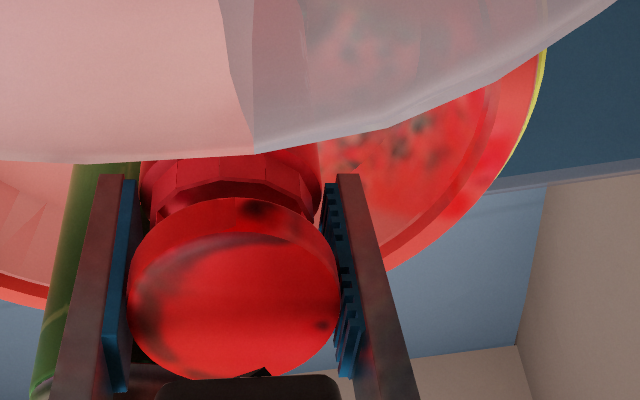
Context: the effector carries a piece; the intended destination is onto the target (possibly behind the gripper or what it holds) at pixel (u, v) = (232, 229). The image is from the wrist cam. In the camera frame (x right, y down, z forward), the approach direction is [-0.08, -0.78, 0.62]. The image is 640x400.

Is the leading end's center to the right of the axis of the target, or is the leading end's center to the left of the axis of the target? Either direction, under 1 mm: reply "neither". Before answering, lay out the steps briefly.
Leading end at [234, 278], target at [232, 229]
Gap along the axis ≈ 16.9 mm
Pushed straight on, it lands at [234, 220]
Its miss has a component of 2.4 px to the right
Scale that way ≈ 4.03 px/mm
Offset = 2.4 / 4.03 = 0.6 mm
=> neither

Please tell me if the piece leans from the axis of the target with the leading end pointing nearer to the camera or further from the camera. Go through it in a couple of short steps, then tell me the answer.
Leading end at [234, 278]
10 mm back along its center line: [235, 309]
If it were straight, that would be at [235, 317]
The difference has a component of 6.2 px nearer to the camera
At about 2.22 px/mm, that's 6.2 / 2.22 = 2.8 mm
Its tail end leans asin(2.8 / 10) = 16° that way, so its leading end points further from the camera
=> Further

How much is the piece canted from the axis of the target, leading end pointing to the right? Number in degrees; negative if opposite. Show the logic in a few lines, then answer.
Leading end at [234, 278]
10 mm back along its center line: [235, 309]
If it were straight, that would be at [235, 317]
The difference has a component of 0.5 px to the right
At about 4.55 px/mm, that's 0.5 / 4.55 = 0.1 mm
Its tail end leans asin(0.1 / 10) = 1° that way, so its leading end points to the left
=> -1

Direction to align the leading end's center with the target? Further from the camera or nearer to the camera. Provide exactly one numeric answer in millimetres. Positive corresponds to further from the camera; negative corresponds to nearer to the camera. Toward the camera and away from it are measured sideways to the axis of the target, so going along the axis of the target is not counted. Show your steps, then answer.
Leading end at [234, 278], target at [232, 229]
Gap along the axis ≈ 16.9 mm
Pushed straight on, it lands at [234, 220]
Its miss has a component of 8.7 px nearer to the camera
Scale that way ≈ 2.38 px/mm
Offset = 8.7 / 2.38 = 3.7 mm
=> 3.7

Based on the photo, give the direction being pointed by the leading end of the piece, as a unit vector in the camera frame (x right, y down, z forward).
[-0.12, -0.58, 0.81]

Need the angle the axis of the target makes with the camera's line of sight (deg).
54

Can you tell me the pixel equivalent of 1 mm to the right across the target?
4.0
